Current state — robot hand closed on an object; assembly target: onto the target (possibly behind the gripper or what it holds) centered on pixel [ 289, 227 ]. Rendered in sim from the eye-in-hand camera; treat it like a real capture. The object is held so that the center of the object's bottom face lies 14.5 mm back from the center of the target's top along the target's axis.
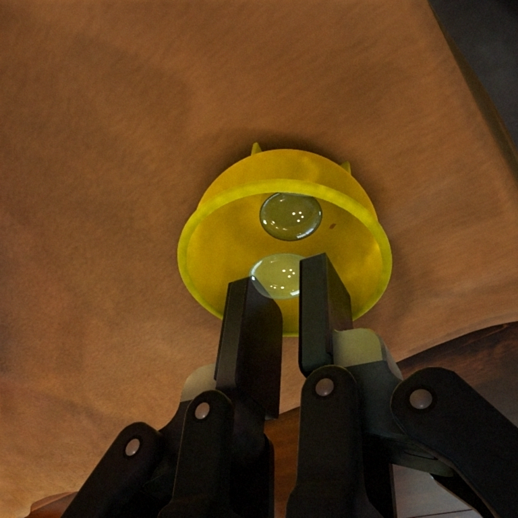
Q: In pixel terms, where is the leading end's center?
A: (282, 268)

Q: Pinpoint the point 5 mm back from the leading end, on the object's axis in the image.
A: (283, 282)

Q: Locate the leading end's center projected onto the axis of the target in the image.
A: (287, 258)

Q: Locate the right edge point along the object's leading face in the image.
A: (316, 268)

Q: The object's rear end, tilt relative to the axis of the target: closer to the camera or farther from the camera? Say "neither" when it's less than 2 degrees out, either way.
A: farther

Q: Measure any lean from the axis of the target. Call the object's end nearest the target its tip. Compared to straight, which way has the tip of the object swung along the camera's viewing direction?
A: Toward the camera

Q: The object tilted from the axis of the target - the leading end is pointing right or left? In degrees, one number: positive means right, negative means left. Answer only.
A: -5

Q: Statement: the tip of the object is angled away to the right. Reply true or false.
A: false

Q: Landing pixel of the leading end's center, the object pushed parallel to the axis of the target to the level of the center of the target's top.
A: (285, 237)

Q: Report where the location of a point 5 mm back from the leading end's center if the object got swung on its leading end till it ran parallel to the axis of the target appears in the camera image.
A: (281, 280)

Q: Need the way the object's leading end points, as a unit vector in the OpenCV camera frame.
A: [-0.01, -0.82, 0.58]

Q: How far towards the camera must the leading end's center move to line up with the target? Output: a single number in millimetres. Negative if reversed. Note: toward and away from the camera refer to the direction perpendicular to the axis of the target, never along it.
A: 4.3

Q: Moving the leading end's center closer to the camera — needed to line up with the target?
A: yes

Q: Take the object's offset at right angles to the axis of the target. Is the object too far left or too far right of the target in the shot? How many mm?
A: Left, 1.3 mm

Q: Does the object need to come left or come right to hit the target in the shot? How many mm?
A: Right, 1.3 mm
